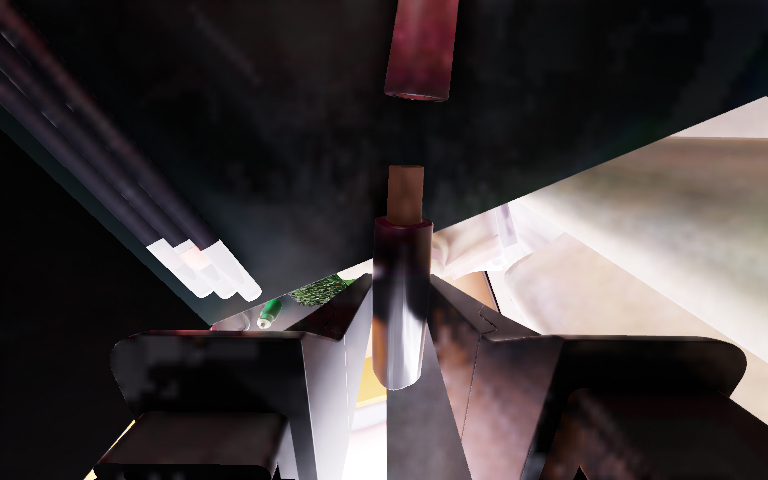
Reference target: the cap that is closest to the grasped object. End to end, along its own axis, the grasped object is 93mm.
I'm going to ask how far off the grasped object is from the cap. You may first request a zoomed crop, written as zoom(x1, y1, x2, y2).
zoom(330, 80, 560, 310)
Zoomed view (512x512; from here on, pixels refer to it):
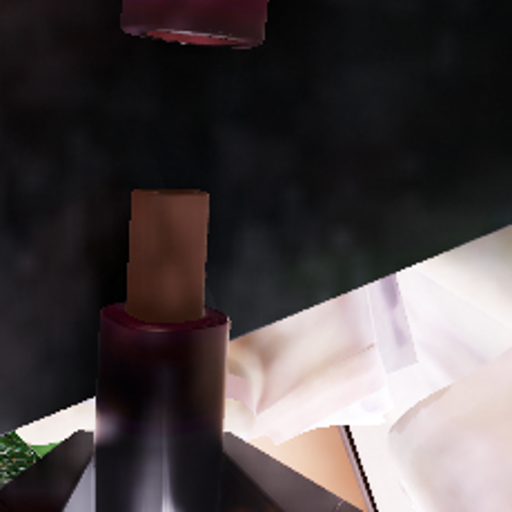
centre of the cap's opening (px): (190, 38)
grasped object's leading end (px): (170, 190)
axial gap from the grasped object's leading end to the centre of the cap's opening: 19.9 mm
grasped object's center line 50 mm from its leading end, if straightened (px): (132, 458)
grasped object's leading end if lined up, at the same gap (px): (169, 190)
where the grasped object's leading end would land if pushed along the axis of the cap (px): (191, 39)
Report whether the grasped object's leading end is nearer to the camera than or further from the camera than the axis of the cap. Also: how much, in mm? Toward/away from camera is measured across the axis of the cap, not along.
Can't tell exactly from this view: probably between 10.0 mm nearer and 4.0 mm further. A closer look or another angle would help.
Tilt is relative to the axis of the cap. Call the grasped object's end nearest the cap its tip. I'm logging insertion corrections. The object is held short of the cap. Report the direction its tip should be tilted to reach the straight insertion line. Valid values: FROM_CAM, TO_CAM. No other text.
TO_CAM
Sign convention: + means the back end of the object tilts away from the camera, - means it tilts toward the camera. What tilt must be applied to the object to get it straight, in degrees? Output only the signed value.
+5
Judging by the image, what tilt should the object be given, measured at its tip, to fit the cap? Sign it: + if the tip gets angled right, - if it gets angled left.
5°
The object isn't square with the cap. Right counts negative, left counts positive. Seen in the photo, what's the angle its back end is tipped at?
-5°
